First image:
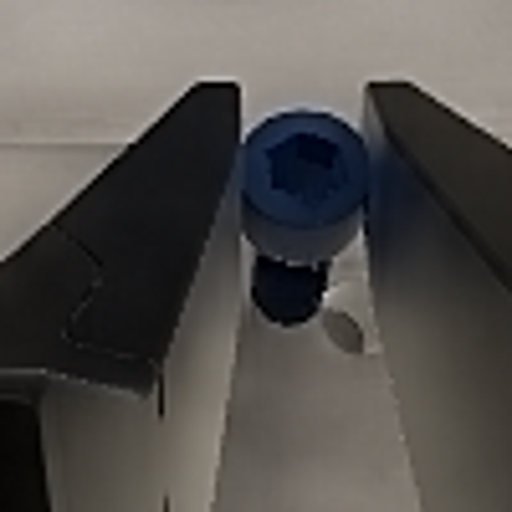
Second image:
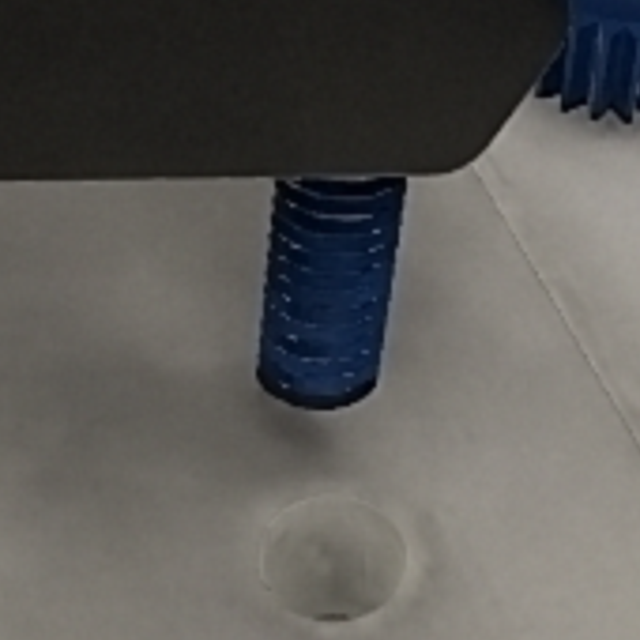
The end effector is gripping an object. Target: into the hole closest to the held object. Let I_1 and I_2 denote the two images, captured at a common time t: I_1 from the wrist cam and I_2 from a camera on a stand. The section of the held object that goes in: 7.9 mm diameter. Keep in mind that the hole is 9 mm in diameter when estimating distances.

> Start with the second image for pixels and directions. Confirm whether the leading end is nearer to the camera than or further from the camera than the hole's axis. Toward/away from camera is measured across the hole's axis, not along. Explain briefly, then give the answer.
The second image: leading end at (317,373), hole at (332,554)
The first image: leading end at (287,292), hole at (360,316)
Let g be the gap along the axis, d the offset away from the second image's camera, and s the offset to the right in the second image
s ≈ -0.8 mm
In the second image it looks 11.3 mm out along the axis: 0.57 g + 0.82 d + 0.01 s = 11.3
In the first image it looks -3.9 mm out along the axis: 0.37 g - 0.56 d + 0.74 s = -3.9
Solving: g = 5.8 mm, d = 9.7 mm
=> further
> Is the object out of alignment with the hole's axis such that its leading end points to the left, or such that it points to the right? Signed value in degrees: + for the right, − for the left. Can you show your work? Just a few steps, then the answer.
Leading end at (317,373)
10 mm back along its center line: (333,242)
If it were straight, that would be at (315,259)
The difference has a component of 17.9 px to the right
At about 16.57 px/mm, that's 17.9 / 16.57 = 1.1 mm
Its rear end leans asin(1.1 / 10) = 6° that way, so its leading end points to the left
=> -6
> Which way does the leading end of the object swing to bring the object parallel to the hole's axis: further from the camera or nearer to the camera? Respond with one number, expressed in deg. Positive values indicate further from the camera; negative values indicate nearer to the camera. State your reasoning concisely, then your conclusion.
If it were straight, the object would be seen about 42° from end-on
It's seen about 53° from end-on
Its rear end leans 53 - 42 = 11° further from the camera, so its leading end points nearer to the camera
=> 11
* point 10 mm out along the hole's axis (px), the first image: (386,292)
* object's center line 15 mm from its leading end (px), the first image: (296,230)
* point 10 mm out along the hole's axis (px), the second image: (331,450)
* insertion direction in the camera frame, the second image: [0.01, 0.76, 0.64]
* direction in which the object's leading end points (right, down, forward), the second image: [-0.09, 0.86, 0.49]
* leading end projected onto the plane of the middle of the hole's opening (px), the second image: (318,432)
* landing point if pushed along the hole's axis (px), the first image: (276,306)
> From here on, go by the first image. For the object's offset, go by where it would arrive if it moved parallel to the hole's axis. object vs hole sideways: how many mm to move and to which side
9.7 mm, right
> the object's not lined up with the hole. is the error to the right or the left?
to the left
